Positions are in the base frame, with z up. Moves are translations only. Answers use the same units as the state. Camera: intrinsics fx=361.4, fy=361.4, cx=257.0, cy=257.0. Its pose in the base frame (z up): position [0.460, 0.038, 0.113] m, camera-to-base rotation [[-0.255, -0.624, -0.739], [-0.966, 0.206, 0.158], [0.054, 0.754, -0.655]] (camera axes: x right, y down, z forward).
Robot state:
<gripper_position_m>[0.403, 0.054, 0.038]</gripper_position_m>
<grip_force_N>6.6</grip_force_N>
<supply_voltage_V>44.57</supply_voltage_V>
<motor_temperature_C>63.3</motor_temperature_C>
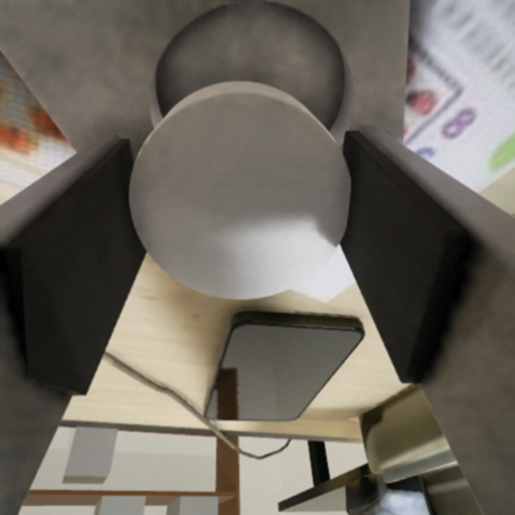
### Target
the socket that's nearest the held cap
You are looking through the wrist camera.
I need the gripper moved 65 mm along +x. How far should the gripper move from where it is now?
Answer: [0.065, 0.000, 0.000]

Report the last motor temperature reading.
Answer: 63.3 C

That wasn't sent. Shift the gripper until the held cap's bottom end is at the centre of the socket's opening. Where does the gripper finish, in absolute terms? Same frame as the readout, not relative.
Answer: [0.415, 0.047, 0.028]
